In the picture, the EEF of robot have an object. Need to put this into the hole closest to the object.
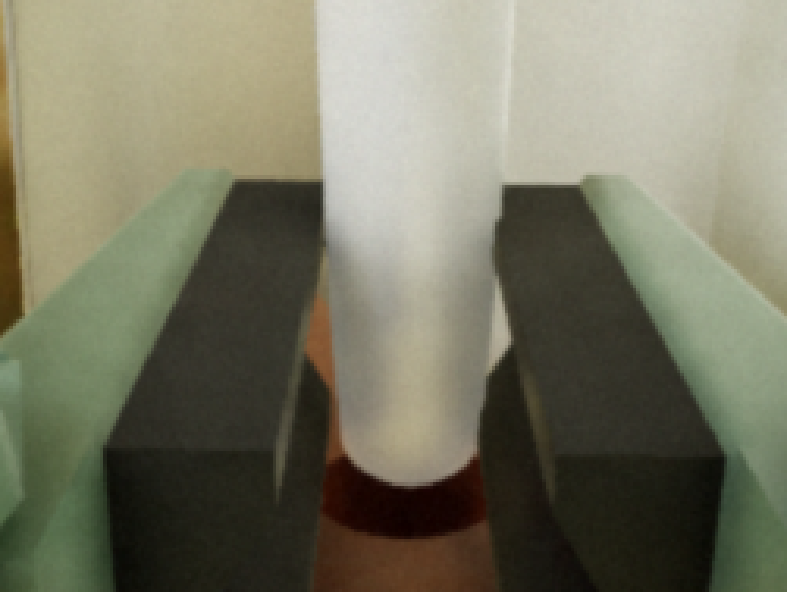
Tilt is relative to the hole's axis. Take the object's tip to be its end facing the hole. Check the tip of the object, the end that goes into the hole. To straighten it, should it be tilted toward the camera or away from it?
Toward the camera
